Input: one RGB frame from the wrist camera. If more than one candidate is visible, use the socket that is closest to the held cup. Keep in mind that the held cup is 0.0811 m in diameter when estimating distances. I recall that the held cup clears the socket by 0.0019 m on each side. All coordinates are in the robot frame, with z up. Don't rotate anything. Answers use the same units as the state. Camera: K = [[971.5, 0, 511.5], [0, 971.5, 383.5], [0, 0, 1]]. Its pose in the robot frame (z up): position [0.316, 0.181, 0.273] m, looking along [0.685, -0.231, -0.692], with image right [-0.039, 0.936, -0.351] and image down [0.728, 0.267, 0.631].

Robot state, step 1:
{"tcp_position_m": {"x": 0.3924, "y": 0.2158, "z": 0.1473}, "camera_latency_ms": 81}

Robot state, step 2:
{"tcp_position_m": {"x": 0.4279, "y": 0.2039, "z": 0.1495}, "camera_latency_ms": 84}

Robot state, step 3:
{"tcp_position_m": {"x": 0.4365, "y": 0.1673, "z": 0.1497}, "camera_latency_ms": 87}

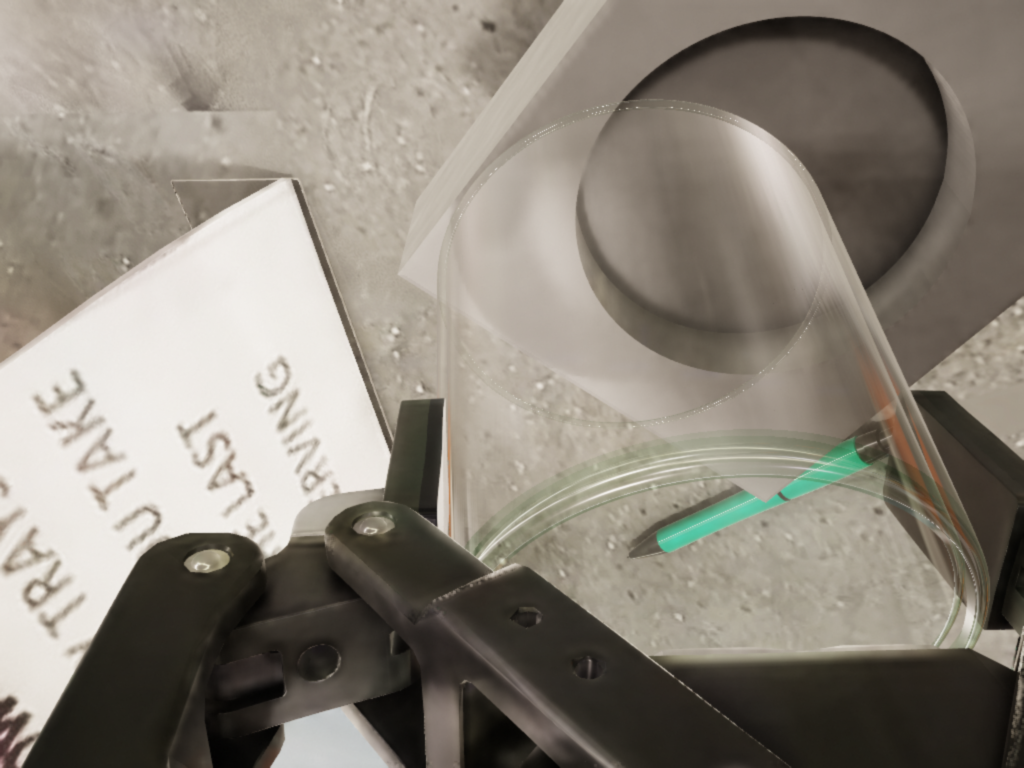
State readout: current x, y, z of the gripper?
{"x": 0.4365, "y": 0.1673, "z": 0.1497}
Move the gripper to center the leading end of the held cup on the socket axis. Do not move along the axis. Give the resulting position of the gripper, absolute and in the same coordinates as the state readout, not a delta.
{"x": 0.4285, "y": 0.1959, "z": 0.1393}
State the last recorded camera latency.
87 ms
